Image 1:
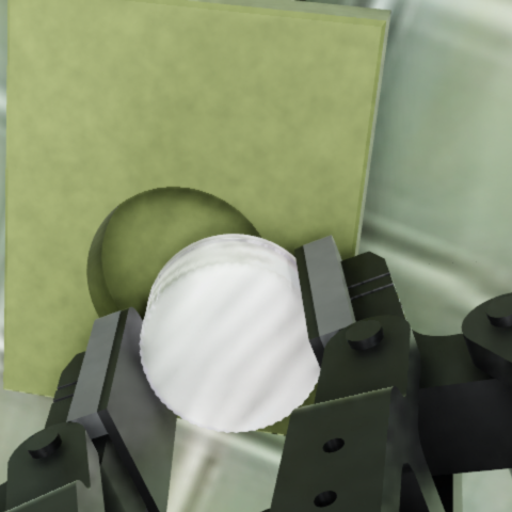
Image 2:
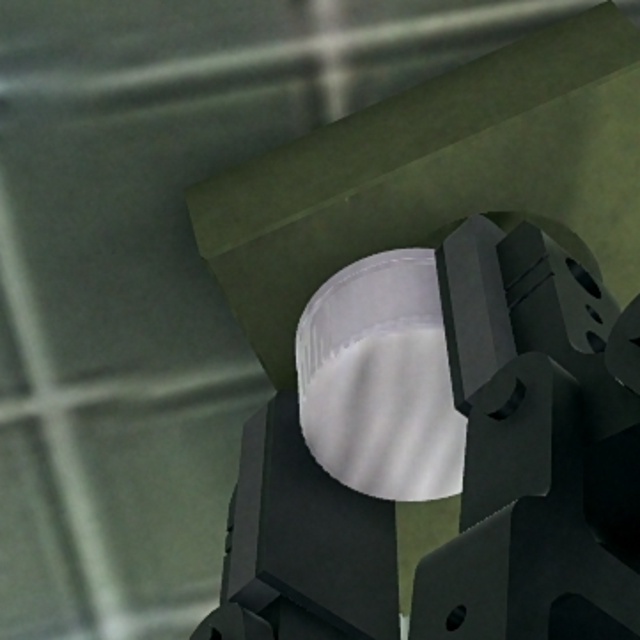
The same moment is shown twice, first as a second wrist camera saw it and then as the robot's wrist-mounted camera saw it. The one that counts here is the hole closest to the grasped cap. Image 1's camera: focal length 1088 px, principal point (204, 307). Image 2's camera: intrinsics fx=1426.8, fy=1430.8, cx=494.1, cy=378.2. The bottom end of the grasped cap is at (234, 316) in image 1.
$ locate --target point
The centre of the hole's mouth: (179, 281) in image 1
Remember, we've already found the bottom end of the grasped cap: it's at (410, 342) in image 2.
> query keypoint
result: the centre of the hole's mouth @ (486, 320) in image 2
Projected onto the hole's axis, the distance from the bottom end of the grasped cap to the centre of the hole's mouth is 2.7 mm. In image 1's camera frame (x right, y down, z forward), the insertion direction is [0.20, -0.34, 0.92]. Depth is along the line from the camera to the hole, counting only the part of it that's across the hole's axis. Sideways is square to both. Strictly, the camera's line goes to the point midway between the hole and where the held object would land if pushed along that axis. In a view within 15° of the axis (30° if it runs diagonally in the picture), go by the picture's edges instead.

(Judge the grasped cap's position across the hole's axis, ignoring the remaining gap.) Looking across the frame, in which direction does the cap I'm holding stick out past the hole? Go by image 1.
To the right.

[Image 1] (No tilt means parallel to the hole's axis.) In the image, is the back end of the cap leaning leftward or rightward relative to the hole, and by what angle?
Rightward, 8°

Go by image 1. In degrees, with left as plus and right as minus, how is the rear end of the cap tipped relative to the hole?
-8°
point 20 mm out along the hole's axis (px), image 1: (152, 319)
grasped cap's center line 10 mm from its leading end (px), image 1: (232, 338)
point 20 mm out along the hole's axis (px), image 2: (530, 405)
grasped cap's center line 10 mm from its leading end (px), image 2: (417, 388)
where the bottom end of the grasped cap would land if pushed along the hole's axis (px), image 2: (405, 331)
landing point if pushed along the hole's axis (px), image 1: (236, 311)
